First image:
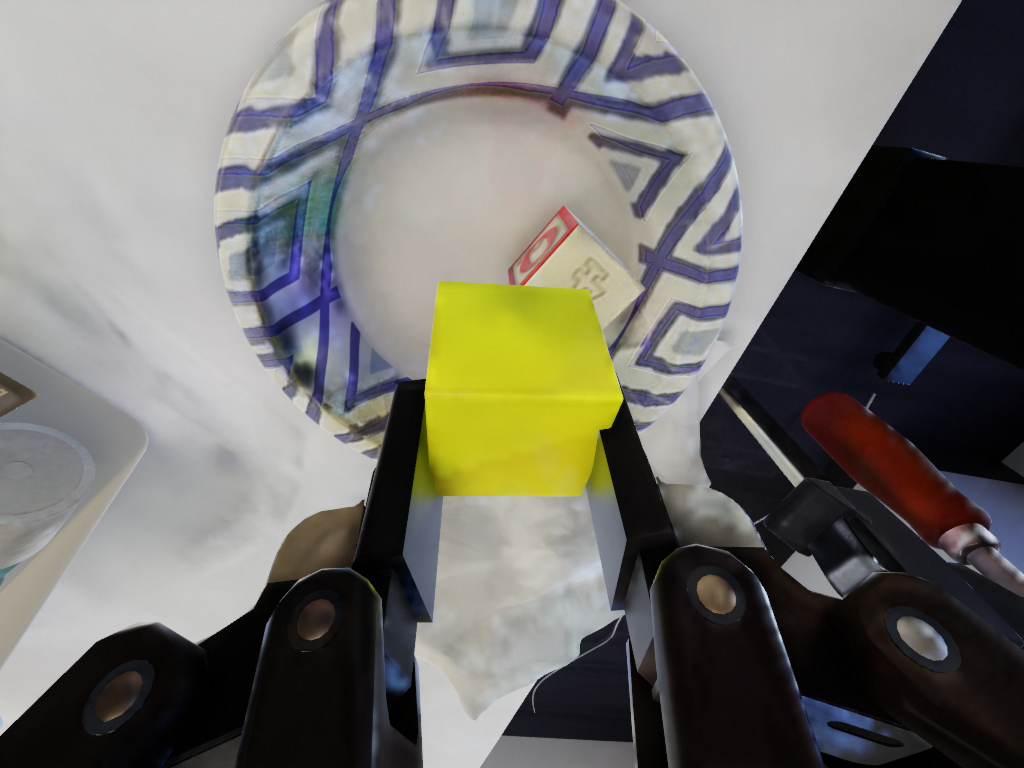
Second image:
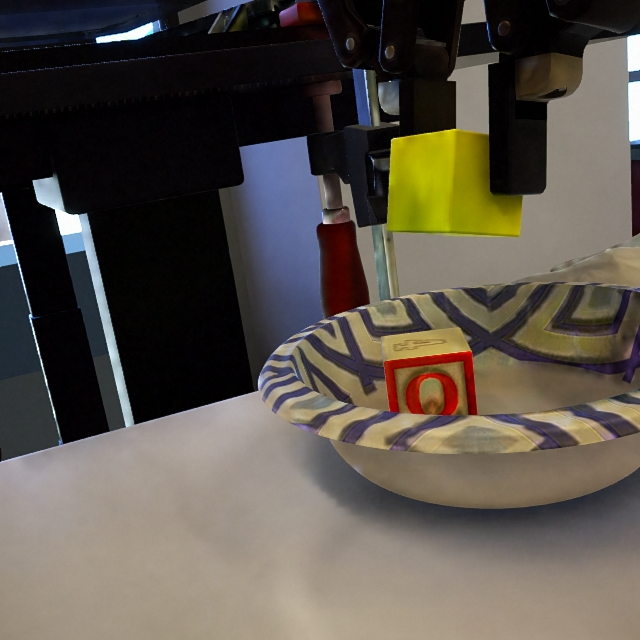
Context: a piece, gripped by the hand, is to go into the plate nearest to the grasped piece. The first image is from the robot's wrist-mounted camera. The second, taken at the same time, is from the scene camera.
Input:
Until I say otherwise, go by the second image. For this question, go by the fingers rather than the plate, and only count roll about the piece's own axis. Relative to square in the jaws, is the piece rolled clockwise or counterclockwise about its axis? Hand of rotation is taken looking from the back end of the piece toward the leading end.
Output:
Clockwise

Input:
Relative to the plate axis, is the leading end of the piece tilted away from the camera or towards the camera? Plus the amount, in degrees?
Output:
Towards, 11°

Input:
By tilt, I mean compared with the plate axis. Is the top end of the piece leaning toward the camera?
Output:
No

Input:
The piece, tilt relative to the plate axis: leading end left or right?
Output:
Left

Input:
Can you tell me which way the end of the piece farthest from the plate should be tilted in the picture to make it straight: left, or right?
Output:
Left
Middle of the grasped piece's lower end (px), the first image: (508, 341)
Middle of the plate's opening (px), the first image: (486, 306)
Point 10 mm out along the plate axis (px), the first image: (486, 320)
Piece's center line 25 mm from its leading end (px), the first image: (515, 433)
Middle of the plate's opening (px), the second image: (487, 340)
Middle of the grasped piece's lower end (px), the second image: (452, 234)
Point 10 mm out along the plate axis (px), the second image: (485, 310)
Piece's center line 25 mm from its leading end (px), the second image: (456, 153)
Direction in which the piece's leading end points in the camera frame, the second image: [-0.04, 0.99, 0.10]
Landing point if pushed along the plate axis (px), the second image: (461, 343)
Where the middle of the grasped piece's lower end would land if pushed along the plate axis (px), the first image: (504, 285)

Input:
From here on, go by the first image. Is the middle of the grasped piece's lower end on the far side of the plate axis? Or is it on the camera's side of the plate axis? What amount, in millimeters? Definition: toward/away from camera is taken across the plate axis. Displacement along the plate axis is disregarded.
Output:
Camera's side, 7 mm

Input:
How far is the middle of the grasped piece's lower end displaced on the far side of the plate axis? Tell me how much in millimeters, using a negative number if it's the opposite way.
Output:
-7

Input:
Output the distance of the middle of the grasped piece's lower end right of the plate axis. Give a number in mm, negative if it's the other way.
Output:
5

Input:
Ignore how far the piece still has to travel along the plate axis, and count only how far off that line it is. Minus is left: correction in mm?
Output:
-5 mm
